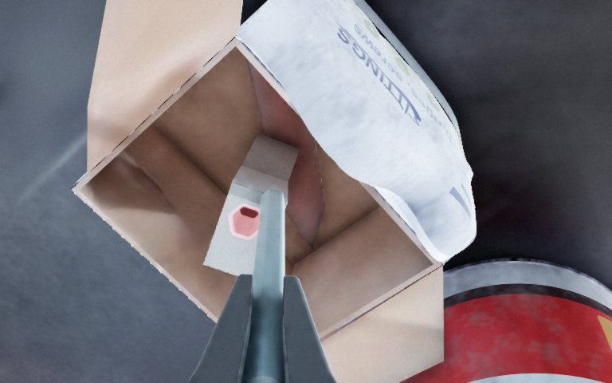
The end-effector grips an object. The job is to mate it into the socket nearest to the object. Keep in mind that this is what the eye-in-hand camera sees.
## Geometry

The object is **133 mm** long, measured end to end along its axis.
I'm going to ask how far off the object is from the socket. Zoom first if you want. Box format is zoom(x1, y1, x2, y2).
zoom(200, 110, 330, 240)
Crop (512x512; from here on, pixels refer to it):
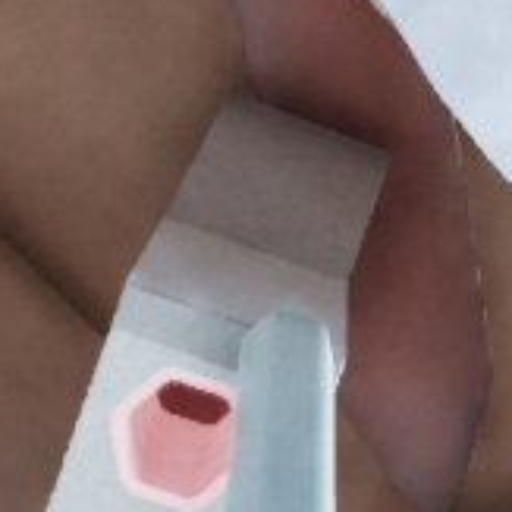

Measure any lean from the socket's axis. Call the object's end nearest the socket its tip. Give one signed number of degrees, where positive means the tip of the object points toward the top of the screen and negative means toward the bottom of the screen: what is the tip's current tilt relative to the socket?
8

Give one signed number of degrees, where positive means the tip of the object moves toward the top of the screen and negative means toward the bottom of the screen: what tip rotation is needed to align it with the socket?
-8

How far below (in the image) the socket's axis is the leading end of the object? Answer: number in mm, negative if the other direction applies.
-8.6

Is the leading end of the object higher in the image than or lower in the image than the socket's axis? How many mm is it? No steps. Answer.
8.6 mm higher

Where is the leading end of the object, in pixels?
(287, 352)

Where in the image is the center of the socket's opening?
(181, 439)

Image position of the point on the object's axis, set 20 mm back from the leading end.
(283, 428)

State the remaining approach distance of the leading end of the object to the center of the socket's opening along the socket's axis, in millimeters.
Unclear from nearly end-on: probably 0 to 22 mm. A side view would help.

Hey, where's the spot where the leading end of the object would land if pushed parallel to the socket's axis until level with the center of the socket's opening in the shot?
(288, 348)
